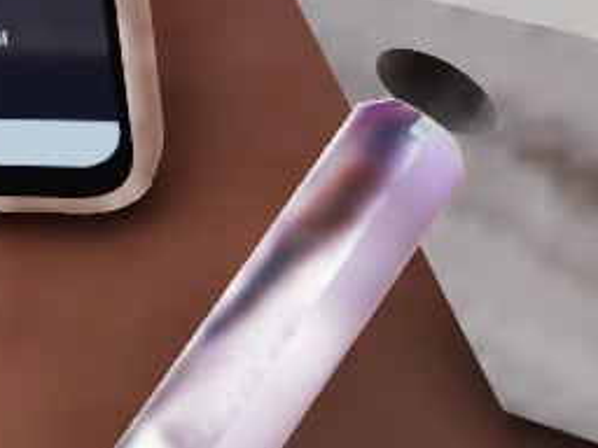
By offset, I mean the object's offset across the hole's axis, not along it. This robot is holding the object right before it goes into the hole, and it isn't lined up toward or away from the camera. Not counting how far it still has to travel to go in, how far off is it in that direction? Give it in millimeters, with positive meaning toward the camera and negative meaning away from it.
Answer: +1.7 mm

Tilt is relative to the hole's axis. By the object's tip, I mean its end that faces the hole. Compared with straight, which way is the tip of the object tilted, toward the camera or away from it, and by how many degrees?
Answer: Toward the camera, 18°

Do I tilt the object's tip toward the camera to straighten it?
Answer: No.

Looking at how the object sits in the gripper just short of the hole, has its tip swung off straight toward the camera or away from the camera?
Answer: Its tip has swung 18° toward the camera.

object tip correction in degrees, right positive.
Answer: -4

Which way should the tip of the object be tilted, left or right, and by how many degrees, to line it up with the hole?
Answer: Left, 4 degrees
